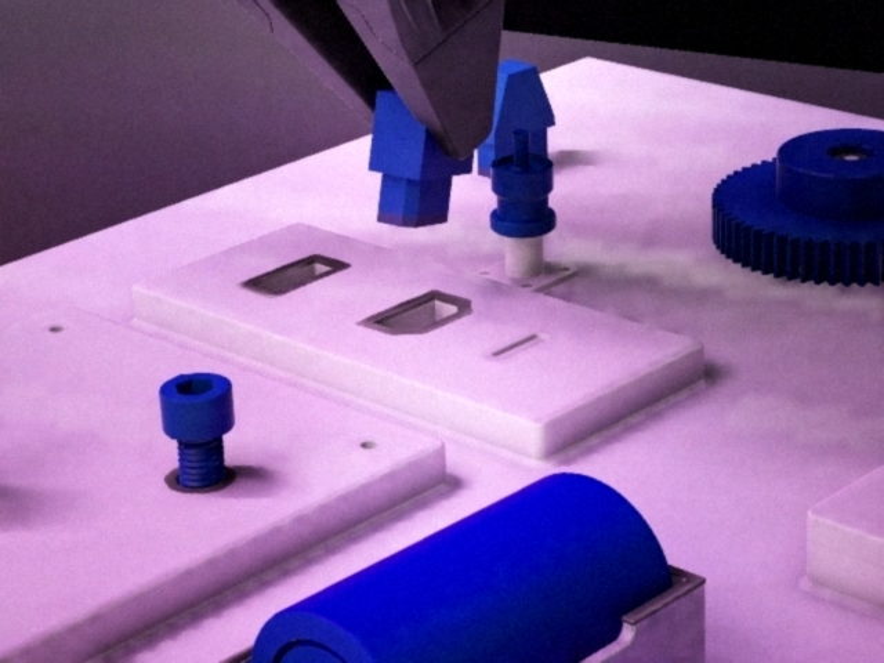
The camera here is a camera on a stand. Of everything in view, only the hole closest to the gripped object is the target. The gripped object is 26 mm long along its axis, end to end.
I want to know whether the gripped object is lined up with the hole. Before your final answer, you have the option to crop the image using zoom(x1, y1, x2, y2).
zoom(300, 70, 630, 400)
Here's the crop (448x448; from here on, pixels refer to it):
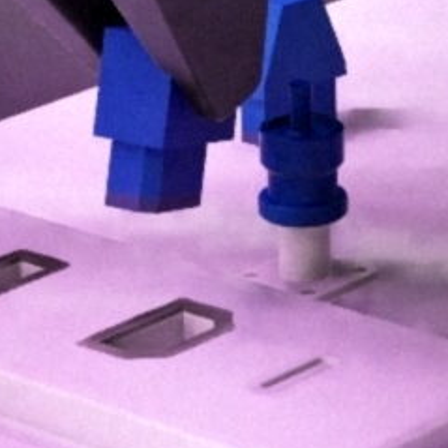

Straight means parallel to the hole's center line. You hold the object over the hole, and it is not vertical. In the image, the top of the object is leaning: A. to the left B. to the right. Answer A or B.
B

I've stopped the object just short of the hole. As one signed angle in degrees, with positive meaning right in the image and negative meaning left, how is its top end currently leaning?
9°

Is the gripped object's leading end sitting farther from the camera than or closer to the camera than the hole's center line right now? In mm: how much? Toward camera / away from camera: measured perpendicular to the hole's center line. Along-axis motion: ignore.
2 mm farther

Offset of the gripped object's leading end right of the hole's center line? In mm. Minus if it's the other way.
0

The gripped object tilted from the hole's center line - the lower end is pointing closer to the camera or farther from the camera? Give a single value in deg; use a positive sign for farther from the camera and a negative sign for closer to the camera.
-10

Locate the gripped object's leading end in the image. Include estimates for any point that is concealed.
[155, 205]

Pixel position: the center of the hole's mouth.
[164, 331]

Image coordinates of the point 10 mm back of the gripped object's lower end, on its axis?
[163, 139]

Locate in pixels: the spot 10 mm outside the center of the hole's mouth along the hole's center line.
[161, 269]

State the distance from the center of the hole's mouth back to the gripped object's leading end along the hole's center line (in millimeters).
19

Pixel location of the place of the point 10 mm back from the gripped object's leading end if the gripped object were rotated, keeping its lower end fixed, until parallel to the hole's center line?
[152, 142]

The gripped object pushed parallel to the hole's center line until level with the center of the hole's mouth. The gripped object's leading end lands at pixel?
[161, 326]
